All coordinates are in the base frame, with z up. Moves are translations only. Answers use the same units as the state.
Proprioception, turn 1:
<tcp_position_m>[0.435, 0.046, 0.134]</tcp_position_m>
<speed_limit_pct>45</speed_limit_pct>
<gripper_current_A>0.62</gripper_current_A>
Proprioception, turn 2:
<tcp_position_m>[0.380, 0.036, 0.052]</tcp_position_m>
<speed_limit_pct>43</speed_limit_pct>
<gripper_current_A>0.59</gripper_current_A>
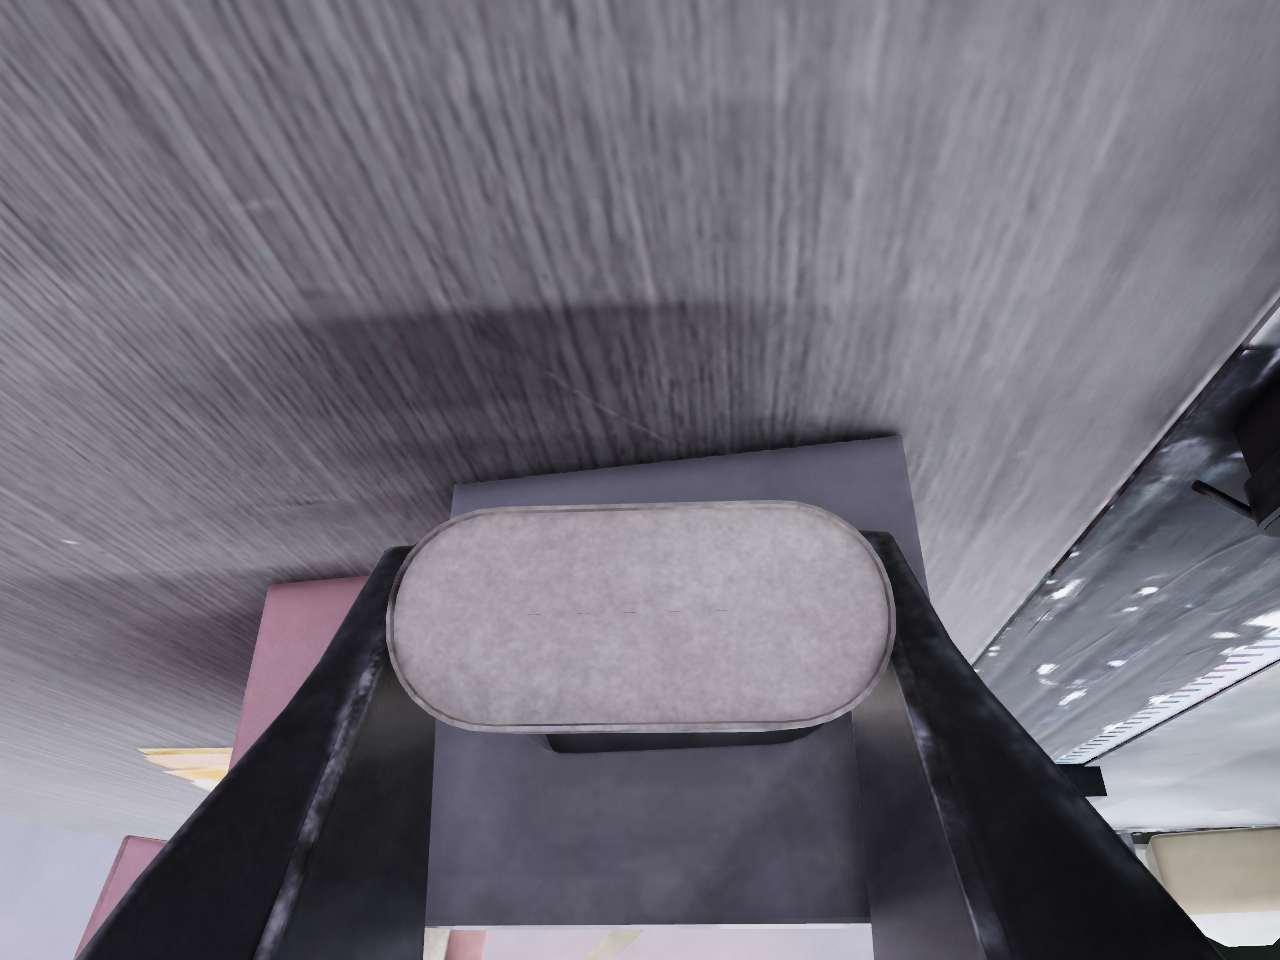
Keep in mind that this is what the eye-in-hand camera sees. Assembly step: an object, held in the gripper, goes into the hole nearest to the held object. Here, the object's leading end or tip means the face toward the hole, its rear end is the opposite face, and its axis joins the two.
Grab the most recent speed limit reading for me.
43%
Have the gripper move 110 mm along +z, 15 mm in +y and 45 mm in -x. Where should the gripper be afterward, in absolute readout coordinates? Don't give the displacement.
[0.335, 0.051, 0.162]
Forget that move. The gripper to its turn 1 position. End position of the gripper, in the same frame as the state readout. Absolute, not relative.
[0.435, 0.046, 0.134]
